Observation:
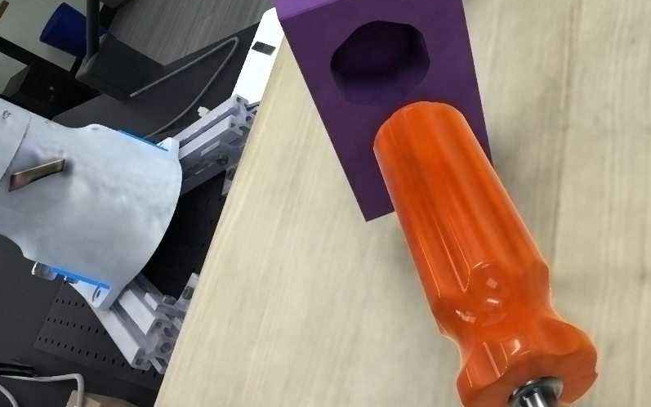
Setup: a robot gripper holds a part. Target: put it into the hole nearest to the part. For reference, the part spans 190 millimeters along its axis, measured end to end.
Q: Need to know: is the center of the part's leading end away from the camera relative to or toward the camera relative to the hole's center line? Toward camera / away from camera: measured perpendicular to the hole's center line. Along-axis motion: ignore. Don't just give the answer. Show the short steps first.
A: Leading end at (417, 134), hole at (381, 65)
Gap along the axis ≈ 24.4 mm
Pushed straight in, it lands at (396, 88)
Its miss has a component of 26.9 px away from the camera
Scale that way ≈ 2.5 px/mm
Offset = 26.9 / 2.5 = 10.8 mm
Final answer: away
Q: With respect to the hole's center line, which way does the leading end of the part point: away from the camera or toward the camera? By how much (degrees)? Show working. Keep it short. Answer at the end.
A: If it were straight, the part would be seen about 43° from end-on
It's seen about 42° from end-on
Its tail end leans 43 - 42 = 1° toward the camera, so its leading end points away from the camera
Final answer: 1° away
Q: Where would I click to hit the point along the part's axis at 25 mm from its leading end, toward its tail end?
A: (442, 190)
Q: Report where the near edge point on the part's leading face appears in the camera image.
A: (403, 103)
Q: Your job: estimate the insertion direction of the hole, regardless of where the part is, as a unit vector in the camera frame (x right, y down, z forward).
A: [-0.28, -0.63, 0.73]
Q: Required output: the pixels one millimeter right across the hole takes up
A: 3.2
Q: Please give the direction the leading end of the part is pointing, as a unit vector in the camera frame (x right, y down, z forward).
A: [-0.27, -0.62, 0.74]
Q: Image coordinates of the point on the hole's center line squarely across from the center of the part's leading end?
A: (401, 111)
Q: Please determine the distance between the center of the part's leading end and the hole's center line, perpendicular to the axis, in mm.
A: 10.9
